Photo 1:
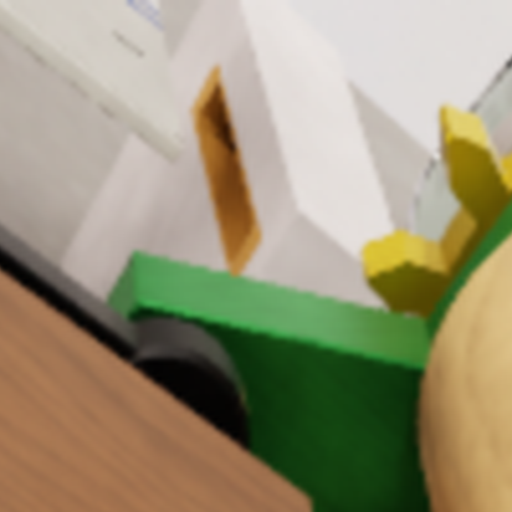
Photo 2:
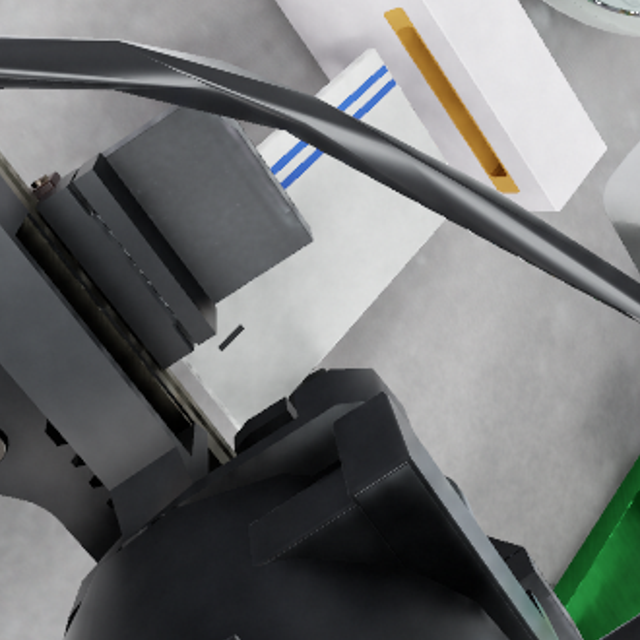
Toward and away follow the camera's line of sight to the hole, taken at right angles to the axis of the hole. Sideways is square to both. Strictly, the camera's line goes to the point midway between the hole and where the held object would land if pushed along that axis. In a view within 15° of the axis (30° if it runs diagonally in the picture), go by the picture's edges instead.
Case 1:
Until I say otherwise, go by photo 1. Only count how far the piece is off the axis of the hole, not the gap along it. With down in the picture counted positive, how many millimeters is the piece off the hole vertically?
-5 mm
